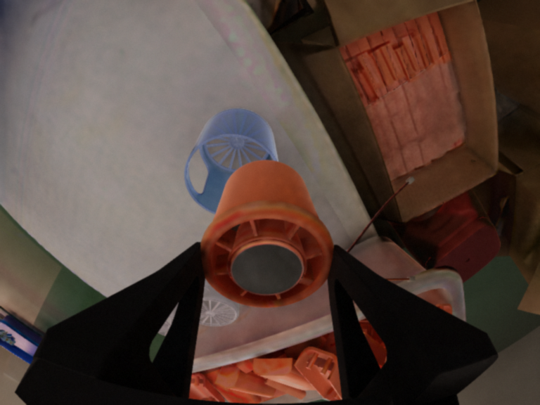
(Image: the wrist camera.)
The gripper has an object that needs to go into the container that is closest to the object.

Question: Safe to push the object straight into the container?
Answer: Not yet. Tilt the object's tail end 6° away from the camera, pivoting on its leading end. Move the object 19.7 mm left and 9.8 mm towards the camera. Then slide it straight in.
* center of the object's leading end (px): (265, 199)
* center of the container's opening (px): (231, 179)
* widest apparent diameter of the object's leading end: 85 px
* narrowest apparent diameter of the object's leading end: 73 px
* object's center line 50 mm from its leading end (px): (266, 257)
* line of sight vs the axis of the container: 32°
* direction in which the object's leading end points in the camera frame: [-0.02, -0.51, 0.86]
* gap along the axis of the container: 4.4 mm
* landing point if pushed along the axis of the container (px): (265, 194)
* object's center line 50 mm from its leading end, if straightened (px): (269, 264)
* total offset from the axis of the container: 22.0 mm
